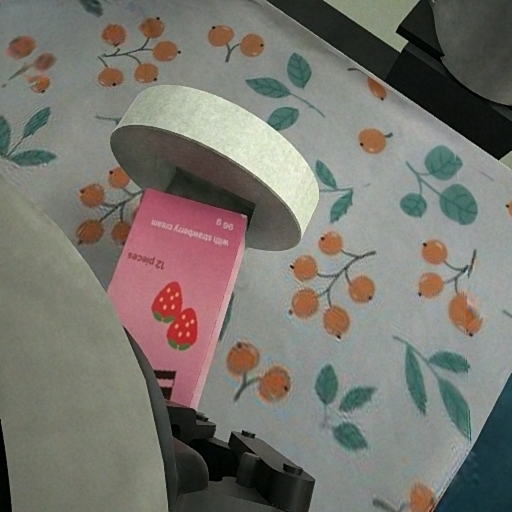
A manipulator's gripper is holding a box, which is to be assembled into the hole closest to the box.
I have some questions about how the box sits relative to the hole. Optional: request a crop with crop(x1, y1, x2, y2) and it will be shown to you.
crop(50, 130, 320, 400)
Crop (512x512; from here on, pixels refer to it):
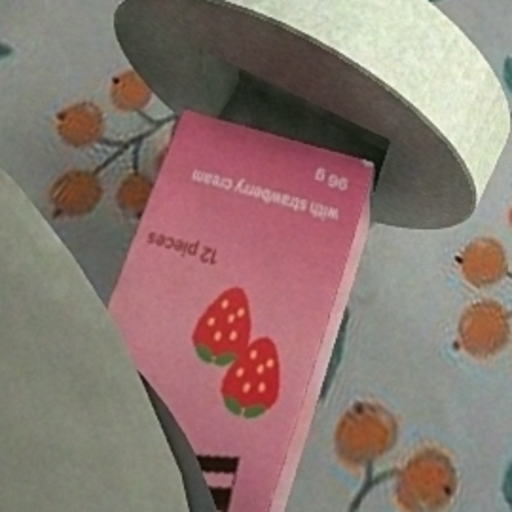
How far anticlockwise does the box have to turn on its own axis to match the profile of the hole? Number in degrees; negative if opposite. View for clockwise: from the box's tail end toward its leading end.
-5
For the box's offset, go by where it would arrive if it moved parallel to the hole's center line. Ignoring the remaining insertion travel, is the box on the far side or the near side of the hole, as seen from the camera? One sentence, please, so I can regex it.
It is on the far side.
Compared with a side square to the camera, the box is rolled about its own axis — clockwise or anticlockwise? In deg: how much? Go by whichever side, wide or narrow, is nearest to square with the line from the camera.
Anticlockwise, 12 deg
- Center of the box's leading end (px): (285, 165)
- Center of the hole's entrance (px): (293, 130)
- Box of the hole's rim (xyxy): [197, 47, 390, 198]
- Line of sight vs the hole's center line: 70 deg
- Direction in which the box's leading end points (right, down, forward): [0.27, -0.92, 0.29]
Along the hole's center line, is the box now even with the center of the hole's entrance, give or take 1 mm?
No
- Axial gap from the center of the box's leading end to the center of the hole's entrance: 9.3 mm
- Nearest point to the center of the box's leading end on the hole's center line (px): (278, 158)
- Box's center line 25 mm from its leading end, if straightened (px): (243, 243)
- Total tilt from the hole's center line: 9 deg
